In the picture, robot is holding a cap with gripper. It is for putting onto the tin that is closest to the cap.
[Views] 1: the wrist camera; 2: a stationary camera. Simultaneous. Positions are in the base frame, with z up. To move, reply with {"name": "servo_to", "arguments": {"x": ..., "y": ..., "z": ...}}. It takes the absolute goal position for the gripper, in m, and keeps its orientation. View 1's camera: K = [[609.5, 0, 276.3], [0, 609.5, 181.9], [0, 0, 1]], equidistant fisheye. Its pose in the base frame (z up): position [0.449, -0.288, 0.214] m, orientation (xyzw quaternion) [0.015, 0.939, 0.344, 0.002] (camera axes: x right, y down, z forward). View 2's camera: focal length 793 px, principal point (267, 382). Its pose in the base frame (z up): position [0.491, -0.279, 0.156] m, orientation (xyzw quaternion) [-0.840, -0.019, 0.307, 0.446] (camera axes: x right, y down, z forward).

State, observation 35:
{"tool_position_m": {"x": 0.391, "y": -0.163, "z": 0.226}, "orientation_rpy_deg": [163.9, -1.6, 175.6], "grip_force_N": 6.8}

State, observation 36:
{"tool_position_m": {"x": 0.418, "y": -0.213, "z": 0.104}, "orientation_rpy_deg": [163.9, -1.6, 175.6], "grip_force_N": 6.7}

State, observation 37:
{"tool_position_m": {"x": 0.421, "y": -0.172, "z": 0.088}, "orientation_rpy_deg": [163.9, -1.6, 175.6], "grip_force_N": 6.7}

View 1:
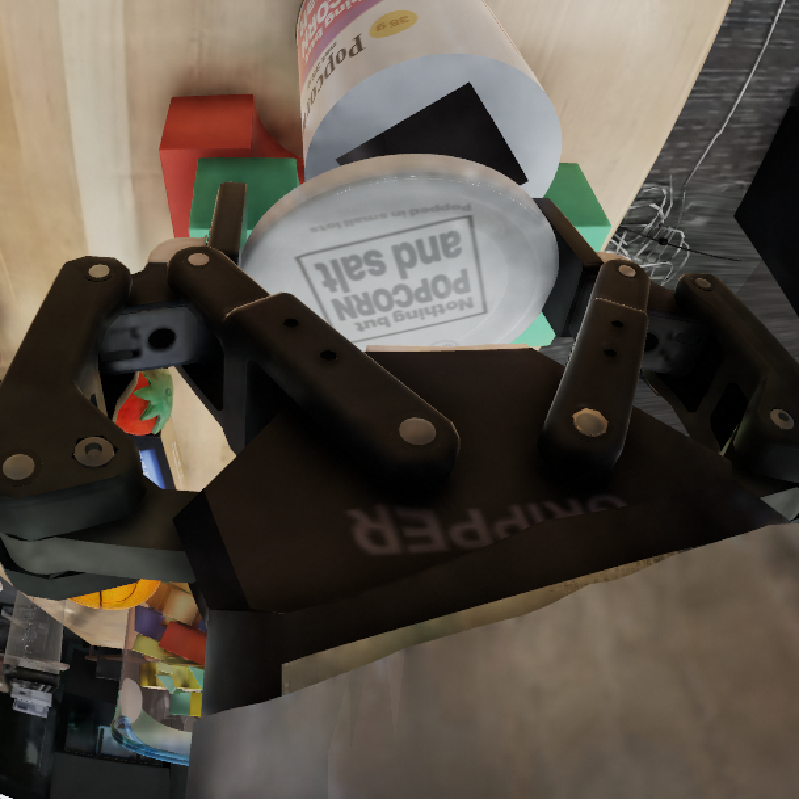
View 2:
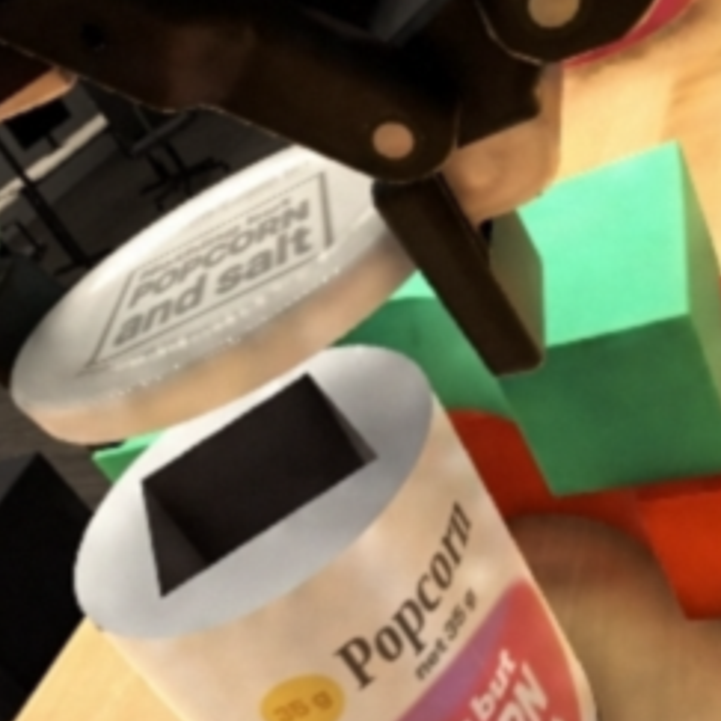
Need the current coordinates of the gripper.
{"x": 0.421, "y": -0.172, "z": 0.088}
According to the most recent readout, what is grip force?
6.7 N
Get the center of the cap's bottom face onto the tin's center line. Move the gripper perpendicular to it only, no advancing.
{"name": "servo_to", "arguments": {"x": 0.406, "y": -0.180, "z": 0.088}}
